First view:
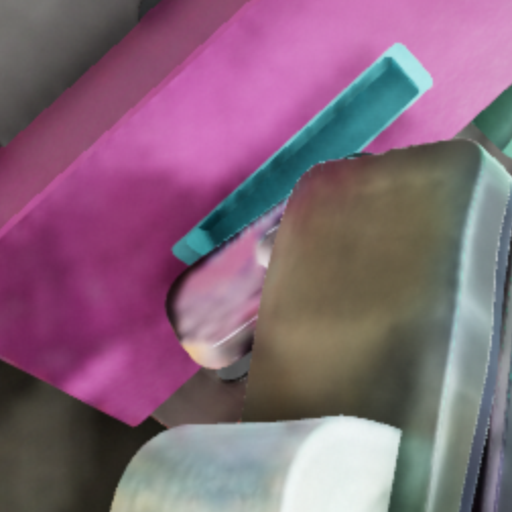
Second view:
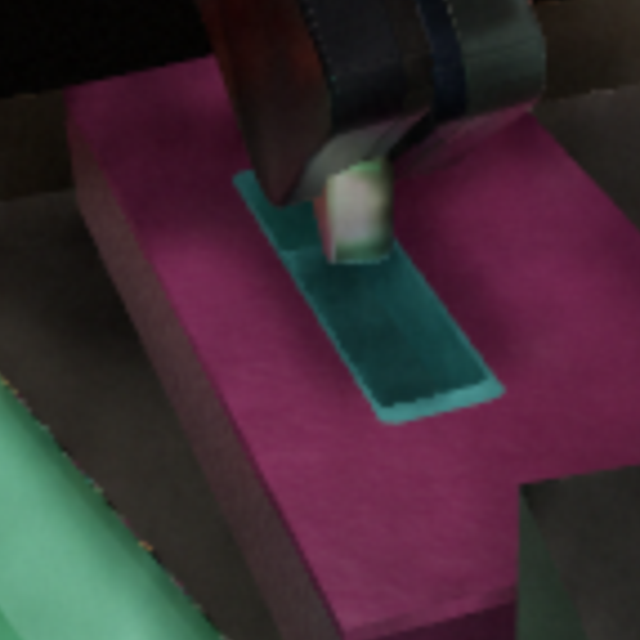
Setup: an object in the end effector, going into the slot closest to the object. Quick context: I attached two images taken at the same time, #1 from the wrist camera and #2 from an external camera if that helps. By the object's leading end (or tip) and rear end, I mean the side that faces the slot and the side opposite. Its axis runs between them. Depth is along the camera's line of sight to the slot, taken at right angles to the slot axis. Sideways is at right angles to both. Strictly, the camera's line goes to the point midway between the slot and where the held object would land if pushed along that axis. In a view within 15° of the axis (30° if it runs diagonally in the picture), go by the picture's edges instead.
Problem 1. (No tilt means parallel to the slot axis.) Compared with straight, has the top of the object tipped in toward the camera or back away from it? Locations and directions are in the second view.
It has tipped 3 degrees in toward the camera.

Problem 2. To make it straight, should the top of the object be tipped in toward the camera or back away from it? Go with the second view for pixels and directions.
It should be tipped 3 degrees back away from the camera.

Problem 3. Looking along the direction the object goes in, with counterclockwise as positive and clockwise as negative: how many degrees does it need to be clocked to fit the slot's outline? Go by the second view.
12°

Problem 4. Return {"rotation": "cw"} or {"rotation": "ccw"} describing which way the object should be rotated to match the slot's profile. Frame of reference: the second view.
{"rotation": "ccw"}

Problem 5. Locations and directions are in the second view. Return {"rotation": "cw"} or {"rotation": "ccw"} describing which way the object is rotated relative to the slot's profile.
{"rotation": "cw"}

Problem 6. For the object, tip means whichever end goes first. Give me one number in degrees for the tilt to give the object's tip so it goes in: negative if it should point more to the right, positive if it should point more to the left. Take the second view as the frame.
-2°

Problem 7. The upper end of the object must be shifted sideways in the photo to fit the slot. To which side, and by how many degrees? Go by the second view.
Left, 2°

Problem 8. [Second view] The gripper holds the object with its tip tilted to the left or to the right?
The tip is tilted to the left.

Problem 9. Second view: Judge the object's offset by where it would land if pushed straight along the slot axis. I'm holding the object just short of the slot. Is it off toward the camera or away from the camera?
It's off away from the camera.

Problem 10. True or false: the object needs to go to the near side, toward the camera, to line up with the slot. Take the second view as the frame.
True

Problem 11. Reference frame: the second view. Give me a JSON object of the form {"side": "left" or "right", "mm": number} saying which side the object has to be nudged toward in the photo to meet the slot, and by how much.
{"side": "right", "mm": 1.0}

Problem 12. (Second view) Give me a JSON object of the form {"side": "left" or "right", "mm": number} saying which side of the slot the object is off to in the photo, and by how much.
{"side": "left", "mm": 1.0}

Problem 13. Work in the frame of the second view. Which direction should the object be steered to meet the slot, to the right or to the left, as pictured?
It should be steered to the right.
